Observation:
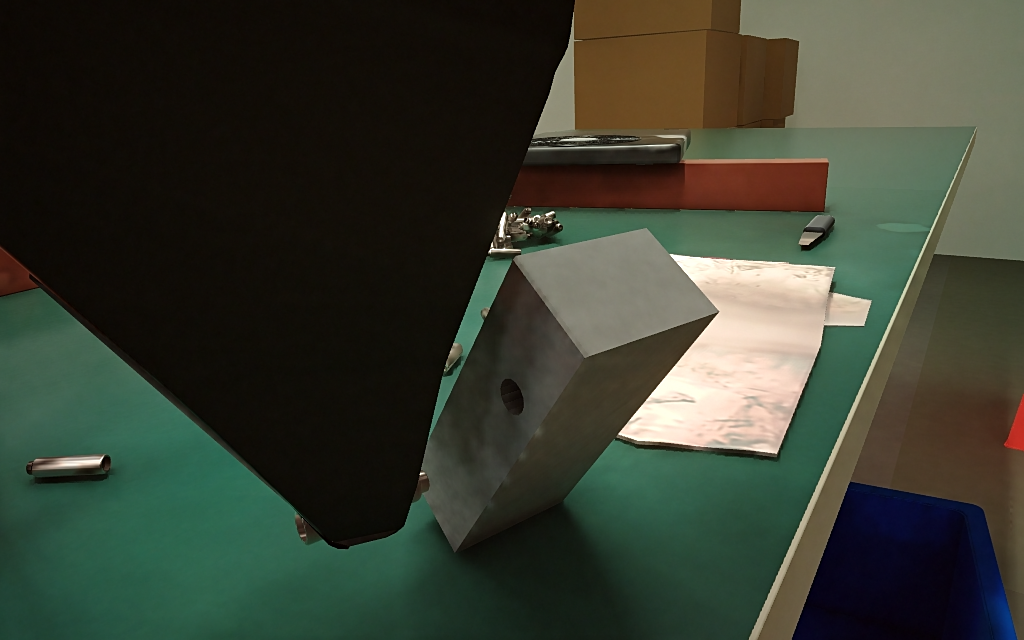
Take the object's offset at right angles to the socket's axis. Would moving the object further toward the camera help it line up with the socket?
Yes

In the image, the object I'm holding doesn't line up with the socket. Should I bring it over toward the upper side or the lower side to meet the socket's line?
upper
